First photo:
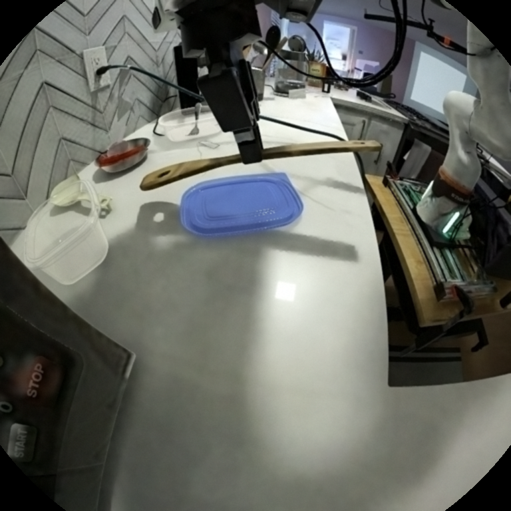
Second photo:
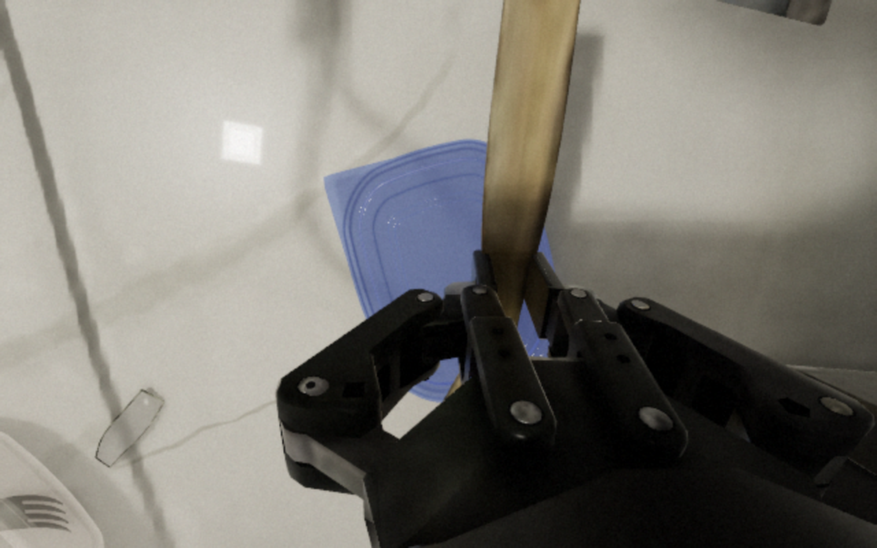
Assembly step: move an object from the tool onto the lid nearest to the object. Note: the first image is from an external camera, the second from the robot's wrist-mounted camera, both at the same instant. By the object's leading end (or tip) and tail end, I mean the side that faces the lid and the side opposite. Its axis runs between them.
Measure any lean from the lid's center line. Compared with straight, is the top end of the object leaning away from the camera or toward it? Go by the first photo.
Away

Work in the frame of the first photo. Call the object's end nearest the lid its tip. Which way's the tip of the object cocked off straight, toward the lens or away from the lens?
Toward

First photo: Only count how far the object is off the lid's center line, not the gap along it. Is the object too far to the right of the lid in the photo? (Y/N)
Y

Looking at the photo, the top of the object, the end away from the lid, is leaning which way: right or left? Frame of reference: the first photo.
left

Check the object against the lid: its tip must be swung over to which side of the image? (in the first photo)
Left

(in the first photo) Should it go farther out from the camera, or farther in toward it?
Farther out from the camera, 15.6 mm.

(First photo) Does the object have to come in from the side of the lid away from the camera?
No
